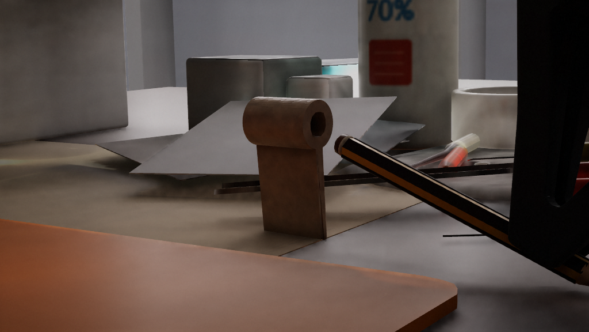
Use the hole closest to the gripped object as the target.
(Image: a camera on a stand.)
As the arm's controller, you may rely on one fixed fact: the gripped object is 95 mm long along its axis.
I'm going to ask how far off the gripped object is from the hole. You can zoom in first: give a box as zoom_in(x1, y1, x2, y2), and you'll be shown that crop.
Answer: zoom_in(250, 40, 420, 210)
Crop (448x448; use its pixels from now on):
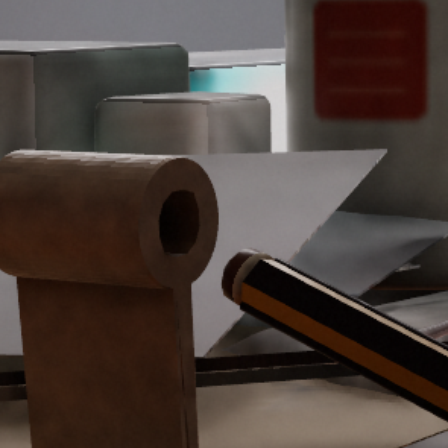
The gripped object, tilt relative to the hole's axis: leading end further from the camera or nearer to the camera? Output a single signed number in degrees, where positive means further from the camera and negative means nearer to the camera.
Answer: 1
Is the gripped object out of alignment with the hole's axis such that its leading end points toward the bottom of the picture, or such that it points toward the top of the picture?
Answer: up
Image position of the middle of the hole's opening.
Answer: [179, 223]
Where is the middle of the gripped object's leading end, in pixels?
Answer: [234, 270]
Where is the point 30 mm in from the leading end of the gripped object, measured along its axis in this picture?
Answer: [436, 377]
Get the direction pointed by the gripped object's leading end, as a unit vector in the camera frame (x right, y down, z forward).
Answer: [-0.70, -0.40, 0.60]
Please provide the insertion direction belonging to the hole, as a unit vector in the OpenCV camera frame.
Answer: [-0.78, -0.08, 0.63]
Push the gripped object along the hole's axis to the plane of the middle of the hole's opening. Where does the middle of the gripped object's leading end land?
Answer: [176, 266]
